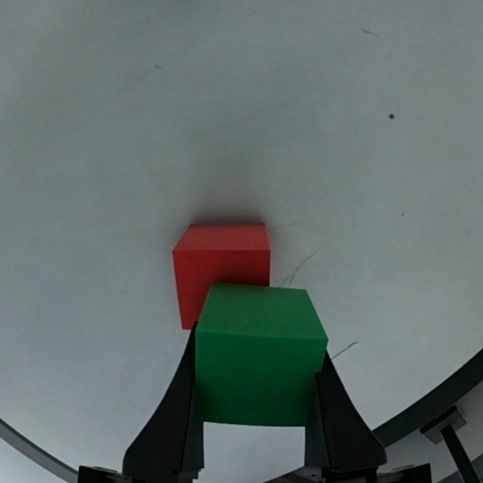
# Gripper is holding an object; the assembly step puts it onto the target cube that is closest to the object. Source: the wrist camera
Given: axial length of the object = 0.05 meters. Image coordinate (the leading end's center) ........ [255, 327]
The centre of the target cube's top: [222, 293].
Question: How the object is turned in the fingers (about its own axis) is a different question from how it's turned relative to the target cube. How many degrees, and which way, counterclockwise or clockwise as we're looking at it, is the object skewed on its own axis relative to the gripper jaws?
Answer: 5 degrees clockwise
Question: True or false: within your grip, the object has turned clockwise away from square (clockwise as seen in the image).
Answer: True
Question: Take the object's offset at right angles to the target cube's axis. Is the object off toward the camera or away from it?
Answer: away
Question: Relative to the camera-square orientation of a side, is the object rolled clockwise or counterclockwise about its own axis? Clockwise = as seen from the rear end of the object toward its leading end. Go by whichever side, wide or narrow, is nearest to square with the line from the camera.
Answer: clockwise
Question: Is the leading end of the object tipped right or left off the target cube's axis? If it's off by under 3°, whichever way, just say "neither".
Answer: neither
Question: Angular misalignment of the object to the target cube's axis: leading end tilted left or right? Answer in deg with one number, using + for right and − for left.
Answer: 1
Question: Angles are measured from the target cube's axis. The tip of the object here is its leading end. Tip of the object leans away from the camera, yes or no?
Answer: Yes
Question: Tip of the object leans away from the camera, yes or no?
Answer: Yes
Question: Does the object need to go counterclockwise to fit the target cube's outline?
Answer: Yes
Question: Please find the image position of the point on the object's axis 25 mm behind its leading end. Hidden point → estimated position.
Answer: [255, 352]
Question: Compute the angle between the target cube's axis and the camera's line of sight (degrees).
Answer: 30
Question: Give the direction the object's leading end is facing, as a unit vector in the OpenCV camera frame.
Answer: [0.02, -0.29, 0.96]
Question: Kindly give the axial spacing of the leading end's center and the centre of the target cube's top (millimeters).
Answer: 3.9
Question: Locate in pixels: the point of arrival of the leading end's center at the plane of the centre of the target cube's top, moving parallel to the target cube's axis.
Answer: [255, 322]
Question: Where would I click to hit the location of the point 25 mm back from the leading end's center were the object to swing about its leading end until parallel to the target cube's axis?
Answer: [255, 357]
